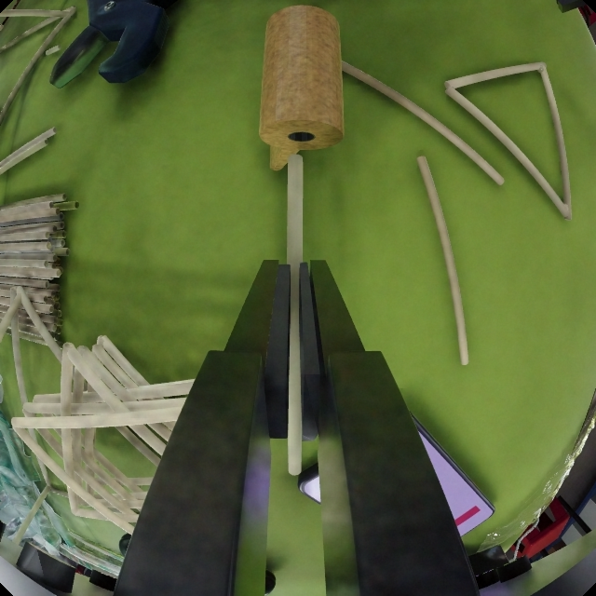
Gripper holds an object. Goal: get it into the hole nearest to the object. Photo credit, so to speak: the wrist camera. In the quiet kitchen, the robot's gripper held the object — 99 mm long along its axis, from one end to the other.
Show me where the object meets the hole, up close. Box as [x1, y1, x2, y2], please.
[200, 60, 390, 250]
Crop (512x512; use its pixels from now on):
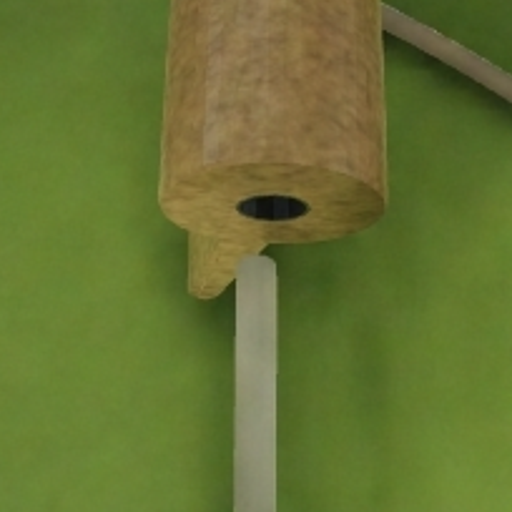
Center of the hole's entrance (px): (273, 208)
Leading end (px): (256, 260)
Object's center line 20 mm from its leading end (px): (255, 439)
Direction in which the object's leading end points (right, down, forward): [0.00, -1.00, -0.09]
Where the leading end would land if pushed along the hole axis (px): (257, 219)
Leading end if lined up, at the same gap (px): (272, 250)
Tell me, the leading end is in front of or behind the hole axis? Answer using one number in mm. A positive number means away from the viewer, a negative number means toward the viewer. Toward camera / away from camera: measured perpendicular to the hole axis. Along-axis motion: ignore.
3.4
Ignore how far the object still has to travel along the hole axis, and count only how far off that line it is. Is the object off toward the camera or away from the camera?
away from the camera
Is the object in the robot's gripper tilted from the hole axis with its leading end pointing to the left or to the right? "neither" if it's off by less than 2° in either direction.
neither
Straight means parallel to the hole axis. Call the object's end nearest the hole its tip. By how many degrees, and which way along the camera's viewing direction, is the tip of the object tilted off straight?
5.6° away from the camera
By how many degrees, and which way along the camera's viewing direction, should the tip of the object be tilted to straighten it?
5.6° toward the camera
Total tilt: 5.6°
